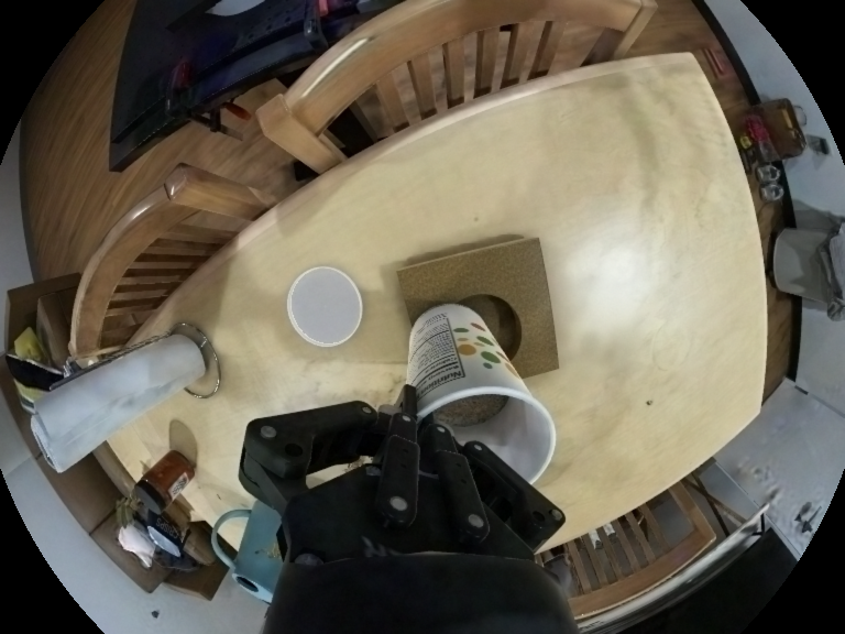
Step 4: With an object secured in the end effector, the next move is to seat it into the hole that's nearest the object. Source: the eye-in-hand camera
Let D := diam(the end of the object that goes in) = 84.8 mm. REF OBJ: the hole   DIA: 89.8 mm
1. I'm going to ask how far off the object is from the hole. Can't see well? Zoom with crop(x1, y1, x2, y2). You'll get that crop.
crop(340, 230, 610, 500)
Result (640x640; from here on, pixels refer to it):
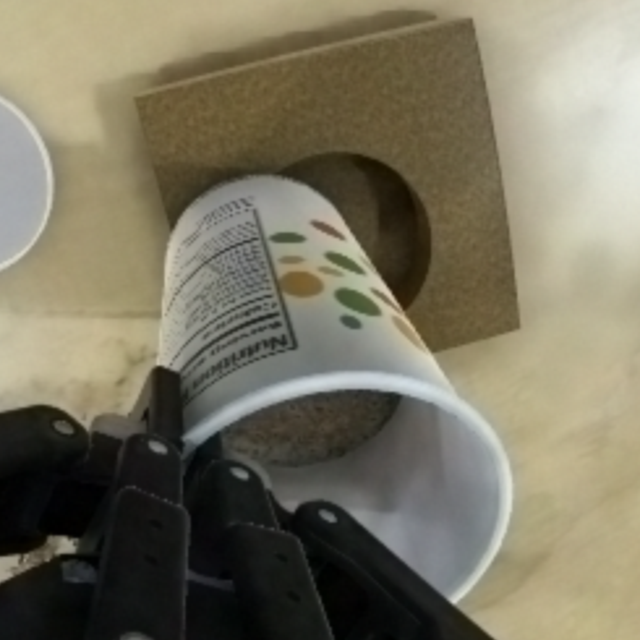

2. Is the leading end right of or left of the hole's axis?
Left

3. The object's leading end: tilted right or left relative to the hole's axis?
Left

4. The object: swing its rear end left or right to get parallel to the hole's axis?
Left

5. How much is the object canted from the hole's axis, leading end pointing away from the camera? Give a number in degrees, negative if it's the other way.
-3

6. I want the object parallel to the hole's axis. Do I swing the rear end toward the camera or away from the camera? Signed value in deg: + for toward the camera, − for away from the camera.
+3

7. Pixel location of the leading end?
(260, 268)

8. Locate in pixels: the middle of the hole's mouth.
(336, 251)

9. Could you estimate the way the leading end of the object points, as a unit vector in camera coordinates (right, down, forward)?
[-0.01, -0.28, 0.96]

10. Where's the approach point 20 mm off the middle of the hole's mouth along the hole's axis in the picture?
(343, 266)

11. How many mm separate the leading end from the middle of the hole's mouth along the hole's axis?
Hard to tell from this far: roughly 0 to 22 mm. A closer look would settle it.

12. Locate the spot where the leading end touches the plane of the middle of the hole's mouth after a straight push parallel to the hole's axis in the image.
(260, 263)
